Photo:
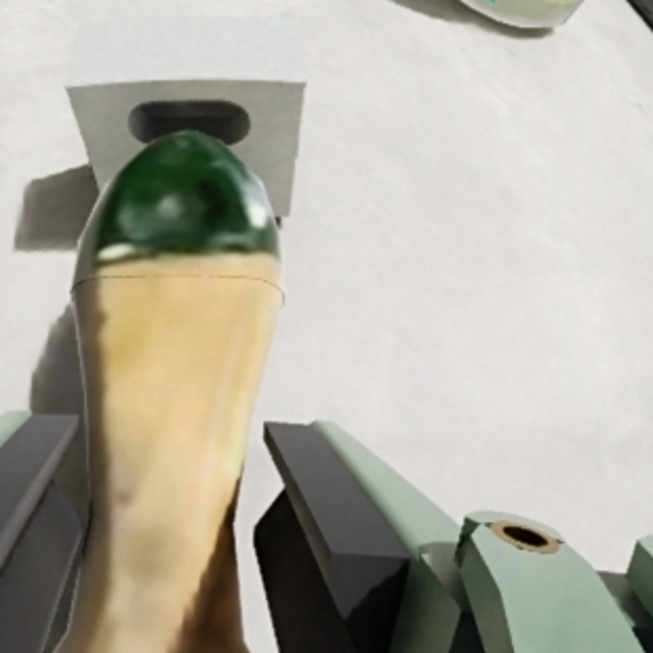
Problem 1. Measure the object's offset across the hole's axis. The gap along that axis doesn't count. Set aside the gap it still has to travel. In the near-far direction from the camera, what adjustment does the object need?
Move it farther from the camera.
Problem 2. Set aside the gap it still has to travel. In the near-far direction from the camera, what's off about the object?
It's too near the camera.
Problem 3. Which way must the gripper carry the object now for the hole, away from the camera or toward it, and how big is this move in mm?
Away from the camera, 2.6 mm.
